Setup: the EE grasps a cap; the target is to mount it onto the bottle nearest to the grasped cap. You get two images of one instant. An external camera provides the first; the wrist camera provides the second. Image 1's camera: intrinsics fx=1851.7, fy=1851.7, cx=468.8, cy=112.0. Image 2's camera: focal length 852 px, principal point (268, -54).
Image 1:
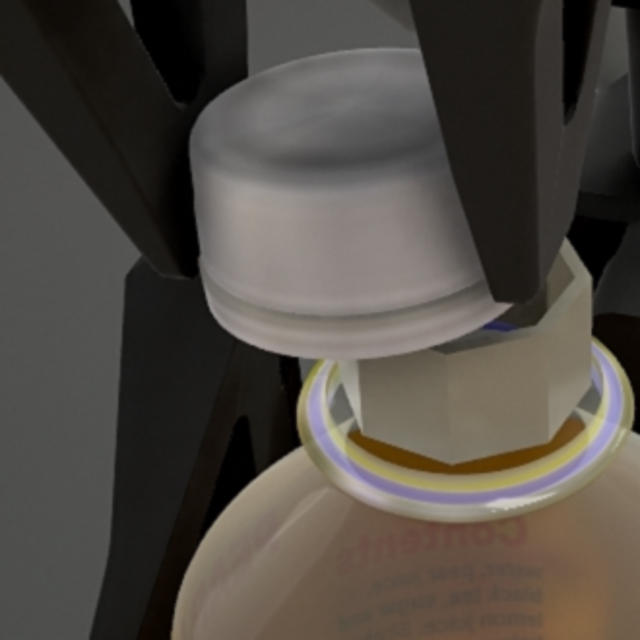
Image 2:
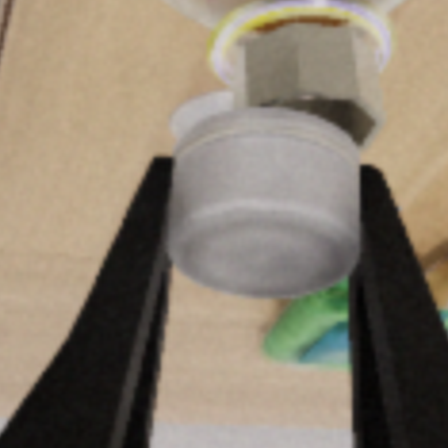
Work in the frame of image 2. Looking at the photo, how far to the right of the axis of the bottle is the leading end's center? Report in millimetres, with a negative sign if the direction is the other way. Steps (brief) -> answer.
Leading end at (266, 162), bottle at (309, 130)
Gap along the axis ≈ 2.7 mm
Pushed straight on, it lands at (265, 147)
Its miss has a component of 45.3 px to the left
Scale that way ≈ 6.31 px/mm
Offset = 45.3 / 6.31 = 7.2 mm
=> -7.2

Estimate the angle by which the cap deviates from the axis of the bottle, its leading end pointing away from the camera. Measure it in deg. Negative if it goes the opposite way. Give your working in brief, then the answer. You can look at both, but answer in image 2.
If it were straight, the cap would be seen about 62° from end-on
It's seen about 58° from end-on
Its rear end leans 62 - 58 = 4° nearer to the camera, so its leading end points further from the camera
=> 4

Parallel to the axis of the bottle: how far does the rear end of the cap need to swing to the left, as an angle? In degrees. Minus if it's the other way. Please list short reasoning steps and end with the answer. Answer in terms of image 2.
Leading end at (266, 162)
10 mm back along its center line: (264, 221)
If it were straight, that would be at (269, 223)
The difference has a component of 5.2 px to the left
At about 6.66 px/mm, that's 5.2 / 6.66 = 0.8 mm
Its rear end leans asin(0.8 / 10) = 5° that way, so its leading end points to the right
=> -5

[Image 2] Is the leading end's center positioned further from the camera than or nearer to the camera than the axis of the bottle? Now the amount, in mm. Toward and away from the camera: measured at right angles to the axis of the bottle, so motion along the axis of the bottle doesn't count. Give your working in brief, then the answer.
Image 2: leading end at (266, 162), bottle at (309, 130)
Image 1: leading end at (372, 269), bottle at (460, 273)
Let g be the gap along the axis, d the offset away from image 2's camera, and s the offset to the right in image 2
s ≈ -7.2 mm
In image 2 it looks 4.3 mm out along the axis: 0.87 g + 0.49 d + 0.01 s = 4.3
In image 1 it looks 0.7 mm out along the axis: 0.82 g - 0.56 d - 0.12 s = 0.7
Solving: g = 2.7 mm, d = 4.2 mm
=> 4.2 mm further

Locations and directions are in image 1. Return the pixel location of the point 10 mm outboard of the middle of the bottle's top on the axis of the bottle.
(457, 181)

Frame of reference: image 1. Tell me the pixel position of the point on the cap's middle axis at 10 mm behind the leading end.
(359, 170)

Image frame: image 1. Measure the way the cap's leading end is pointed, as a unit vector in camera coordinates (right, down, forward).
[0.09, 0.90, 0.42]

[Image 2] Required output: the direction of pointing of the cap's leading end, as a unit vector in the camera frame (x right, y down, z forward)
[0.03, -0.69, 0.72]

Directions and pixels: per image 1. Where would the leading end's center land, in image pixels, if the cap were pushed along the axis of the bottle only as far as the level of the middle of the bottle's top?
(373, 293)

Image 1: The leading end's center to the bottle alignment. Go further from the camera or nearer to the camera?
further
